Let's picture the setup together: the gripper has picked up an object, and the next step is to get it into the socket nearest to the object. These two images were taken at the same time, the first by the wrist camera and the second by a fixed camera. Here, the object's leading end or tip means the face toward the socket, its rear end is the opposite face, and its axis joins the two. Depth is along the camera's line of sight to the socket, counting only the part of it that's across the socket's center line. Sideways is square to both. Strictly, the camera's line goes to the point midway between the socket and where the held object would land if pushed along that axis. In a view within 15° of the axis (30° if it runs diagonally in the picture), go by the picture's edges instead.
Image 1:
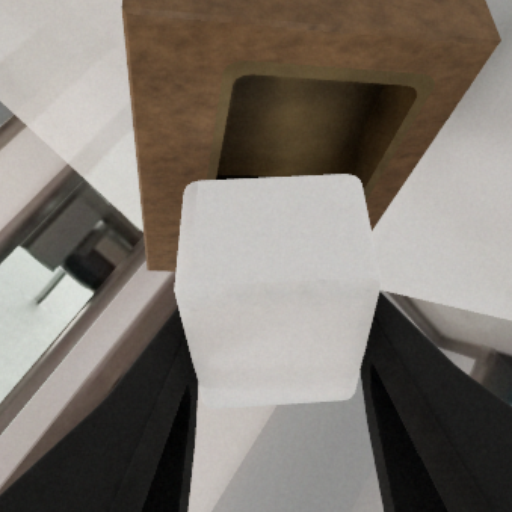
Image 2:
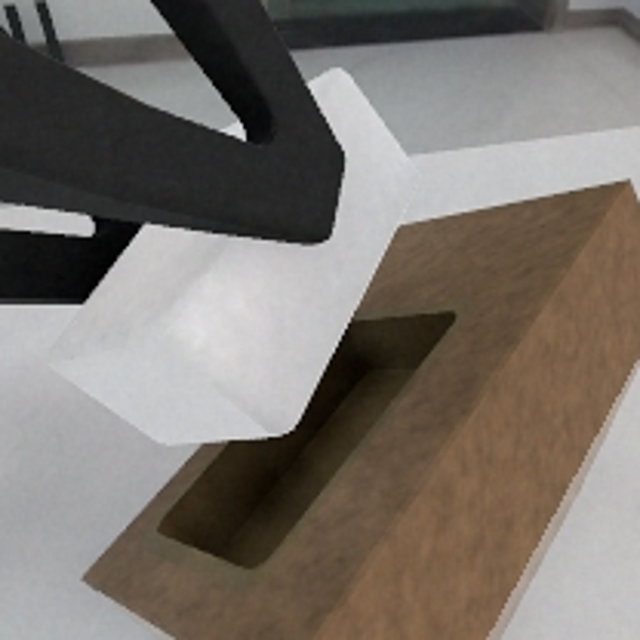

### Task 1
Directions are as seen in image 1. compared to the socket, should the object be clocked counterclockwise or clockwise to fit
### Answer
clockwise
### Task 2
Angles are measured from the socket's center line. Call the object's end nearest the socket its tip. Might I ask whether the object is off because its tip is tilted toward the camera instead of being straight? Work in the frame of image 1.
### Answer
No
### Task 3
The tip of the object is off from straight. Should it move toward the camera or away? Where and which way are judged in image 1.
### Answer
toward
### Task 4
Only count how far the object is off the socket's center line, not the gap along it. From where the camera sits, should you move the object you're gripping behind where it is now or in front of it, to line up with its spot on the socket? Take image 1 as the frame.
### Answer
In front
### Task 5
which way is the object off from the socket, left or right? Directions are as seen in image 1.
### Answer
left
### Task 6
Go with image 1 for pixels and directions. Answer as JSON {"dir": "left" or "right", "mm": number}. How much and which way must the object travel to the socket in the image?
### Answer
{"dir": "right", "mm": 6.9}
